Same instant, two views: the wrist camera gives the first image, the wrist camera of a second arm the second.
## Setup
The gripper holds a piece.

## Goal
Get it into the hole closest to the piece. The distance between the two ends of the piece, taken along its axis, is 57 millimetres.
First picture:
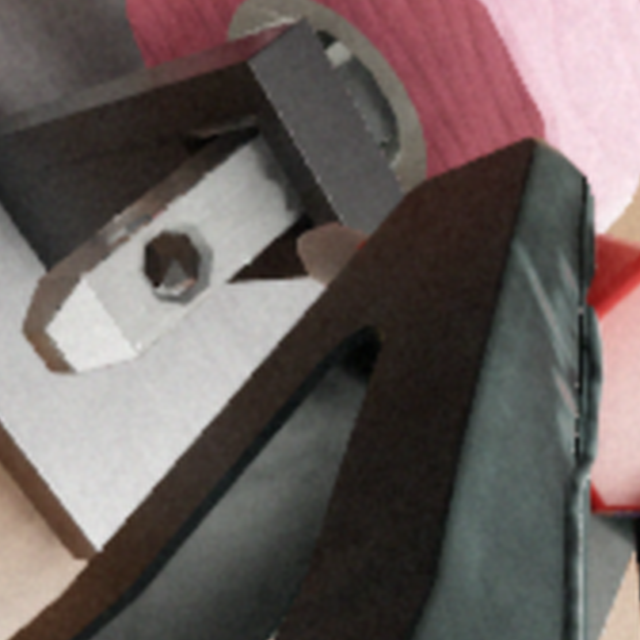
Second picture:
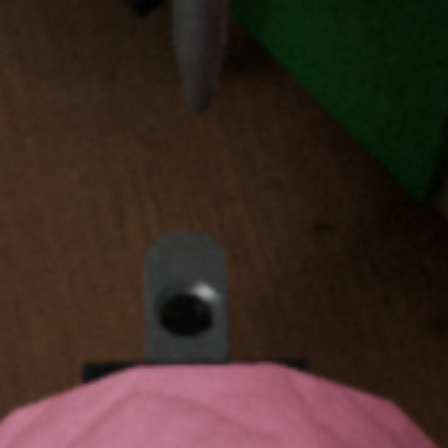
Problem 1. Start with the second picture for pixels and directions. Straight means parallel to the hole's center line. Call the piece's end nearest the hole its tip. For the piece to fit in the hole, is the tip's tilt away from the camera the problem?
No

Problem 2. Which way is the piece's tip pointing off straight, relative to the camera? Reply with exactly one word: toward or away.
toward
